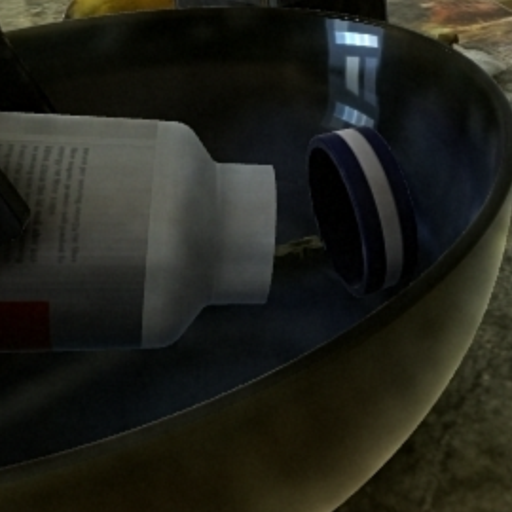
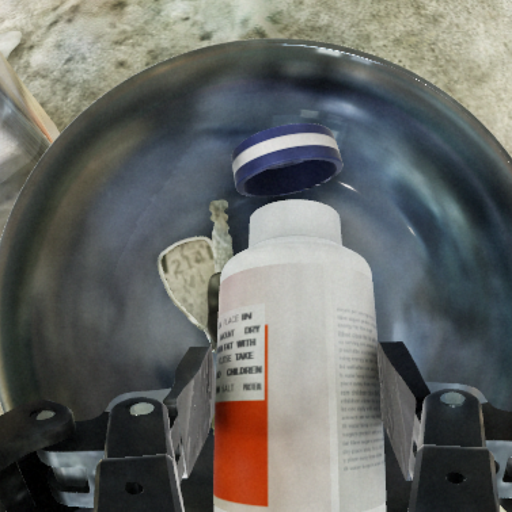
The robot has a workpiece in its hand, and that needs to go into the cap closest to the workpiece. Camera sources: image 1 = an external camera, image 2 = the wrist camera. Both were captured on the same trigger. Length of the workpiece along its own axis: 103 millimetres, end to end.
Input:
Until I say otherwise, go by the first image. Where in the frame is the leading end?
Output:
(267, 233)
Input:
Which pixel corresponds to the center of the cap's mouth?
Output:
(334, 217)
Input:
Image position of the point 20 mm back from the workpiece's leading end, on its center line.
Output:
(176, 232)
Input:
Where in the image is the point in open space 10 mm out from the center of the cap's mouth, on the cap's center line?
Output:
(294, 229)
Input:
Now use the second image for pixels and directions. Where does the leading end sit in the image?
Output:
(294, 222)
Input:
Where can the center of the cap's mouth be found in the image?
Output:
(290, 179)
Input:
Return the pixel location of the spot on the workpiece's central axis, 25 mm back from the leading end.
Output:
(296, 289)
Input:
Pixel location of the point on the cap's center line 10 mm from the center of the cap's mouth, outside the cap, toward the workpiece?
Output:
(296, 205)
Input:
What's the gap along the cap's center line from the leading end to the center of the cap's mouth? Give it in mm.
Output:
15.9 mm
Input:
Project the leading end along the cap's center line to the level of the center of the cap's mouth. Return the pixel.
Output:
(285, 180)
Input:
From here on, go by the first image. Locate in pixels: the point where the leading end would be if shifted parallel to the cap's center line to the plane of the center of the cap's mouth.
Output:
(331, 213)
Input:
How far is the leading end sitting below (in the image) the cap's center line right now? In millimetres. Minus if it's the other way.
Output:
-1.0
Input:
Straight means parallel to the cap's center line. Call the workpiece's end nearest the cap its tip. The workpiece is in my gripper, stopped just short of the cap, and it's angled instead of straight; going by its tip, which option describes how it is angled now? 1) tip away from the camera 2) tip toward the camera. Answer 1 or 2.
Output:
2
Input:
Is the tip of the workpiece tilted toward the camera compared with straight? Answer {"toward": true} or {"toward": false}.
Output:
{"toward": true}
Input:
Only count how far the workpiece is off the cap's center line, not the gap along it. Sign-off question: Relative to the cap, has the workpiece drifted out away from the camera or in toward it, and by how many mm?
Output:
Out away from the camera, 1.5 mm
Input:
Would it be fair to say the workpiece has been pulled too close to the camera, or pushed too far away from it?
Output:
pushed
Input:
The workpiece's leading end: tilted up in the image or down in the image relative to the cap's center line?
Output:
down
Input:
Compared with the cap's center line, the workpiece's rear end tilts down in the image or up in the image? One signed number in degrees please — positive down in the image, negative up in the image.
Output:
-18
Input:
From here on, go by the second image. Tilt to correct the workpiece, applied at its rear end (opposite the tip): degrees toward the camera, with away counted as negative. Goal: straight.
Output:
-16°
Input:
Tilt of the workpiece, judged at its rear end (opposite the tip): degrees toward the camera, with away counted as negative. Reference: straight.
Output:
16°
